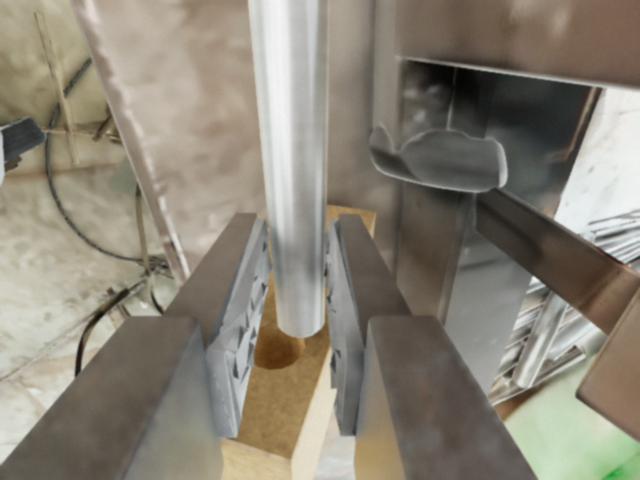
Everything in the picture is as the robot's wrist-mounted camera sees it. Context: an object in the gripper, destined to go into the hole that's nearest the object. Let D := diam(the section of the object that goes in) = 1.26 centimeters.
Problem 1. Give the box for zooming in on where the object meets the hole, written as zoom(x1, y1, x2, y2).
zoom(180, 100, 500, 420)
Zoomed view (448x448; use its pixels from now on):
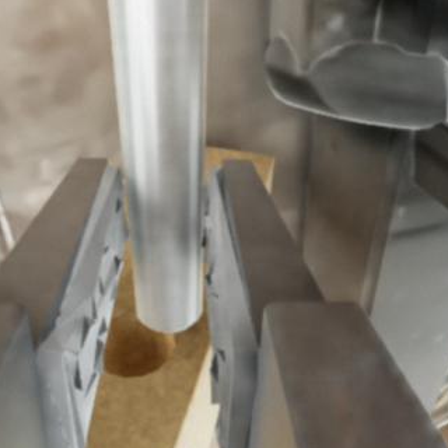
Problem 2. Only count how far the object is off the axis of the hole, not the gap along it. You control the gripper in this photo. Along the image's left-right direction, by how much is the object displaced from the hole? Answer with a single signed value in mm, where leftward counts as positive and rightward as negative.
-7 mm
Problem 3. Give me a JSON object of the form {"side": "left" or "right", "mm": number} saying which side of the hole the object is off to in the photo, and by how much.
{"side": "right", "mm": 7}
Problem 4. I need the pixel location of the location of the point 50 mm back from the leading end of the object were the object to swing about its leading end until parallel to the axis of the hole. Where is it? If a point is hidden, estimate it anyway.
(164, 12)
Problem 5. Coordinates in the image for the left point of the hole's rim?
(91, 345)
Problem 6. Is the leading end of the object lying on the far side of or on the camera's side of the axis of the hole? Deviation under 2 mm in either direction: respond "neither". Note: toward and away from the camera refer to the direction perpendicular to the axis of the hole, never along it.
camera's side
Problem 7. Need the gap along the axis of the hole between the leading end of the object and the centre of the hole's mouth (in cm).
0.9 cm
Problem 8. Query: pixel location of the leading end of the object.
(169, 318)
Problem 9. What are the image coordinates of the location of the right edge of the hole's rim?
(175, 339)
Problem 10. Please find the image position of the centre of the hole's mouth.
(133, 342)
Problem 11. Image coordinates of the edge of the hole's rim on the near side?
(134, 377)
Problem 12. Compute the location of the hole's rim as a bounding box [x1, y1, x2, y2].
[92, 312, 174, 377]
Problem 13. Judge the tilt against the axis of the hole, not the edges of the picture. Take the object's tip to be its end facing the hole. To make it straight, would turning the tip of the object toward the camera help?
No
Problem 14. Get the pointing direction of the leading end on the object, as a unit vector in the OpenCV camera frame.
[0.01, 0.95, 0.32]
